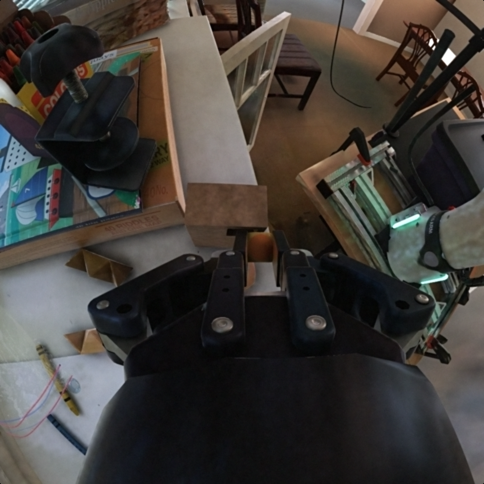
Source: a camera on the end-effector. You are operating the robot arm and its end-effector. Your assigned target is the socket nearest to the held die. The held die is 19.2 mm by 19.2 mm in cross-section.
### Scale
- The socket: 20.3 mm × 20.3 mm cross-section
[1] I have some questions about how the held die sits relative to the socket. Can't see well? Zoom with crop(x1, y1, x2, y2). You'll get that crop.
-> crop(220, 190, 320, 290)
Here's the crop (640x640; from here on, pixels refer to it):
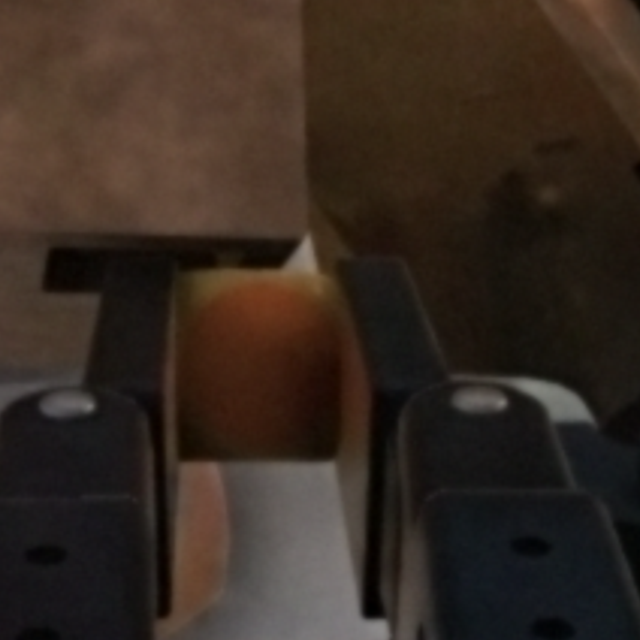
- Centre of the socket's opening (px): (137, 273)
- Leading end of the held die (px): (245, 279)
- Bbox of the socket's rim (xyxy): [40, 247, 246, 297]
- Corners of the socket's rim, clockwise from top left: (48, 247), (246, 253), (216, 297), (40, 292)
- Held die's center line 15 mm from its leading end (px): (244, 421)
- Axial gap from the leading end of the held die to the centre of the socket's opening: 1.7 mm
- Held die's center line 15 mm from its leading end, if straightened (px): (246, 420)
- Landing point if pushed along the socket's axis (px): (245, 263)
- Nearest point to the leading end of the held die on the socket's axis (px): (137, 288)
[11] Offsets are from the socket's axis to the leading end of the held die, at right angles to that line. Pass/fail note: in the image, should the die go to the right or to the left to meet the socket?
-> To the left
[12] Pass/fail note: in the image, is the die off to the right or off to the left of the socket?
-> Off to the right
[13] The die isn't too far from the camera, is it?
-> No, it isn't.
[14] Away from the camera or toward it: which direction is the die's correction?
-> Away from the camera.
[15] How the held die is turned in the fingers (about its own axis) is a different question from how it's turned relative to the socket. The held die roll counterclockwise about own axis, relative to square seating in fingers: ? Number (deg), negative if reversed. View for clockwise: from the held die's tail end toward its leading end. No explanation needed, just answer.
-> -10
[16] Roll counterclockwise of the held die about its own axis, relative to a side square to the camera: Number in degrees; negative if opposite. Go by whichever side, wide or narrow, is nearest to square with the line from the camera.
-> -11
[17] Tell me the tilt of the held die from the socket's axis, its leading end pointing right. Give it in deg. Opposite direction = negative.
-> 1
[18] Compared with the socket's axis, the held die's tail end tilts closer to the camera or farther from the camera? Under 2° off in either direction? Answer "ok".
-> Farther
